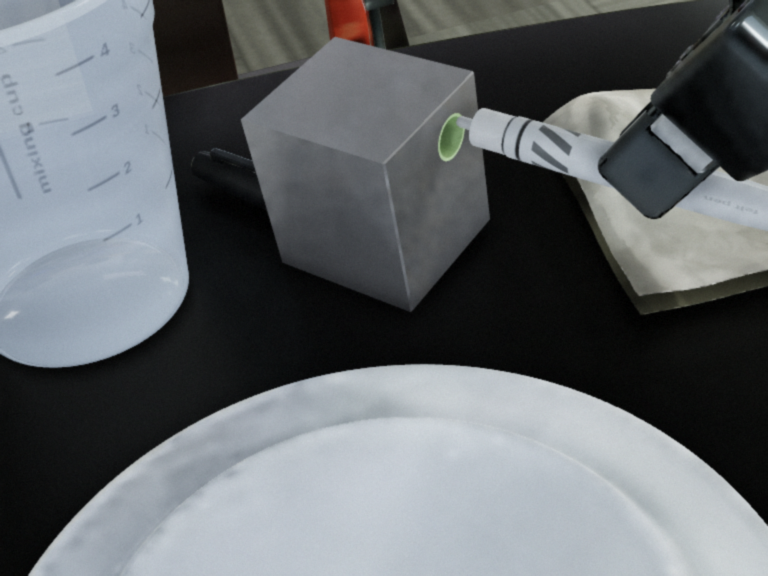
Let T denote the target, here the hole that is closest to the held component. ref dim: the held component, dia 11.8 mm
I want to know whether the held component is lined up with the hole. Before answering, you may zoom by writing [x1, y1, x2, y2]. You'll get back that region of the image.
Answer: [400, 0, 630, 230]
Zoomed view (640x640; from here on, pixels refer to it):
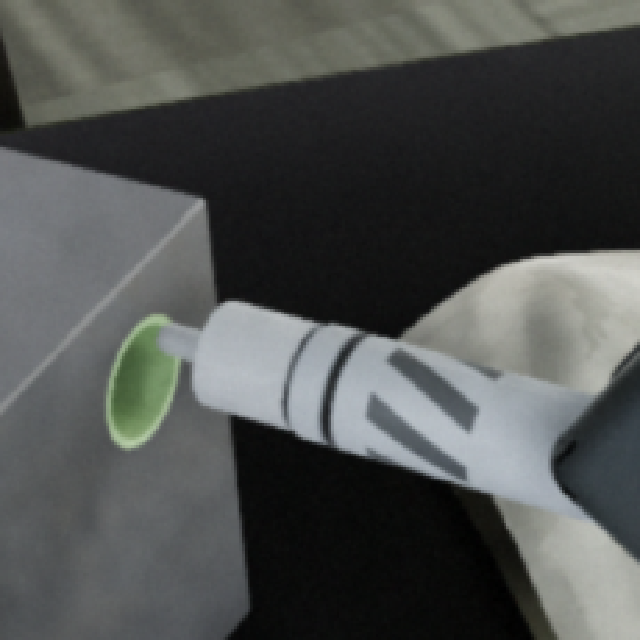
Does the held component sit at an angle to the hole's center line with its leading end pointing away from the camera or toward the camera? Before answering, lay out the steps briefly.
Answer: If it were straight, the held component would be seen about 61° from end-on
It's seen about 63° from end-on
Its tail end leans 63 - 61 = 2° away from the camera, so its leading end points toward the camera
Answer: Toward
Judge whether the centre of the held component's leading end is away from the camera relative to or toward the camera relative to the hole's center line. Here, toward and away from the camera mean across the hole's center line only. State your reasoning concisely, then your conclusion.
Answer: Leading end at [158, 335], hole at [143, 382]
Gap along the axis ≈ 2.1 mm
Pushed straight in, it lands at [140, 330]
Its miss has a component of 16.7 px toward the camera
Scale that way ≈ 4.6 px/mm
Offset = 16.7 / 4.6 = 3.6 mm
Answer: Toward
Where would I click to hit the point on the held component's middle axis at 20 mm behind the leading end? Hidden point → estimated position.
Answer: [329, 384]
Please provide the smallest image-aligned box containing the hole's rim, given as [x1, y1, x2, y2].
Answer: [111, 323, 174, 439]
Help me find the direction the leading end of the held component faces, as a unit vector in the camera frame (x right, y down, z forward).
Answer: [-0.83, -0.32, 0.46]
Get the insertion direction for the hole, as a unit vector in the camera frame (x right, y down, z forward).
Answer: [-0.81, -0.31, 0.49]
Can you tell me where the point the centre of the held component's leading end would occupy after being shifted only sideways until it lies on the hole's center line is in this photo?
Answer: [160, 386]
